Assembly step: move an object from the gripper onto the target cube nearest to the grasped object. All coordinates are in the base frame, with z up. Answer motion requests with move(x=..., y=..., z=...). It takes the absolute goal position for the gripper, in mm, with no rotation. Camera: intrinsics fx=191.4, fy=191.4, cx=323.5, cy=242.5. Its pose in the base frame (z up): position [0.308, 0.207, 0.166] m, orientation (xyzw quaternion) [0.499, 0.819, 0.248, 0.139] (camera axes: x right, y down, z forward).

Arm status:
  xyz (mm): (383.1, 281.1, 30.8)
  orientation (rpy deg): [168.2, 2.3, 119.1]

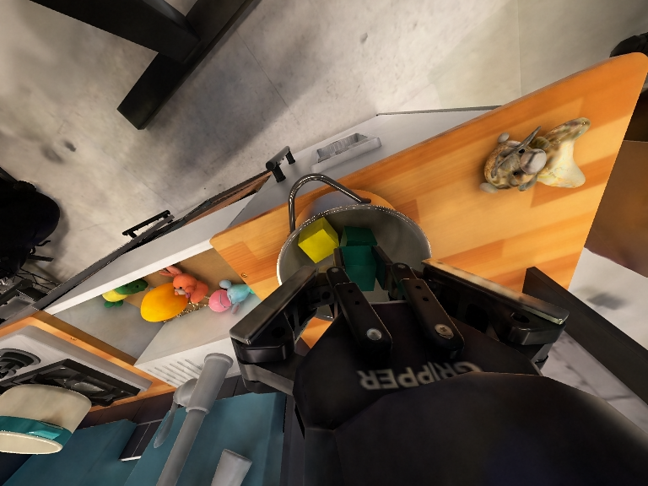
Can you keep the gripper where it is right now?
move(x=383.1, y=281.1, z=30.8)
